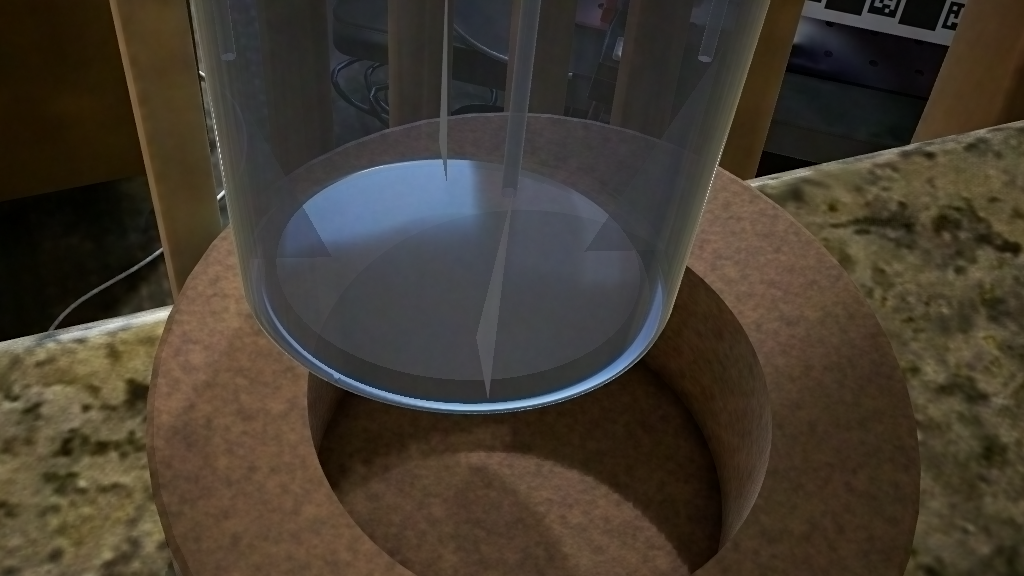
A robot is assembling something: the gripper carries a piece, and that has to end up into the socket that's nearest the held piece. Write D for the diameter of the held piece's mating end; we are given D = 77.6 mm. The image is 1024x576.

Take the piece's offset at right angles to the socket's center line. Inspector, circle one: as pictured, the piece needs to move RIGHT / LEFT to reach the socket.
Right
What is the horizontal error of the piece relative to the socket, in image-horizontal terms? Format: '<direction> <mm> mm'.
left 17.5 mm
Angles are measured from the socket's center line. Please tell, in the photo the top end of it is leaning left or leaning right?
left
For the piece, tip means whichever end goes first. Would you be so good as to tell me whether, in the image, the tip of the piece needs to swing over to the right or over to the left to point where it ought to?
It needs to swing 3° over to the left.
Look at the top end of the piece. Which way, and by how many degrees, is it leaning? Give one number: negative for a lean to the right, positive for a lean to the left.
+3°
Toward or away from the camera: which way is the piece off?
Away from the camera
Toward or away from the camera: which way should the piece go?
Toward the camera
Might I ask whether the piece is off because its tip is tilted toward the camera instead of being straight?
Yes
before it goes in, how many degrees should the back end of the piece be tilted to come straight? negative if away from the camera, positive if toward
+15°
